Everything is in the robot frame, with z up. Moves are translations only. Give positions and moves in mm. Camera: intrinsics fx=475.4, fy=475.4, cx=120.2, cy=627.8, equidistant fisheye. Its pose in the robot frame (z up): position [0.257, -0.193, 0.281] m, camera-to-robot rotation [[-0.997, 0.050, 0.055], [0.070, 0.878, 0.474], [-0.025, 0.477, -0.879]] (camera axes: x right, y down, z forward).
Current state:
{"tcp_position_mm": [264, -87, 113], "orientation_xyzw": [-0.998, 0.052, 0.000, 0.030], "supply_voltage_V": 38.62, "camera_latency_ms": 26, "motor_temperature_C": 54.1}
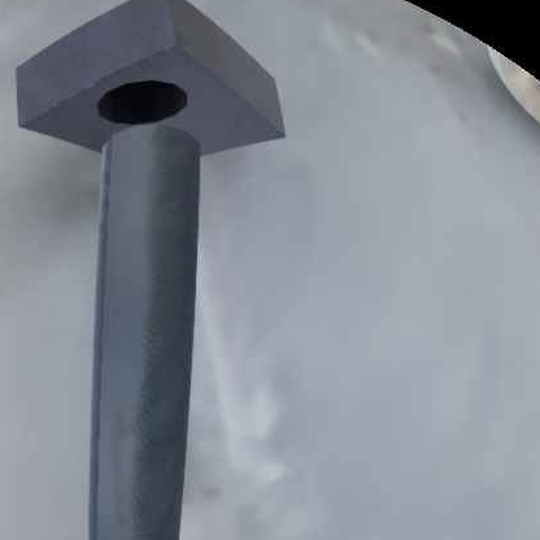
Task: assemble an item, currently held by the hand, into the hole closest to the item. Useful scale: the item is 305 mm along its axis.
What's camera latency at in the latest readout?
26 ms

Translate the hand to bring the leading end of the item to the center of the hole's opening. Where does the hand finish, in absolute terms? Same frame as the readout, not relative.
[264, -124, 94]
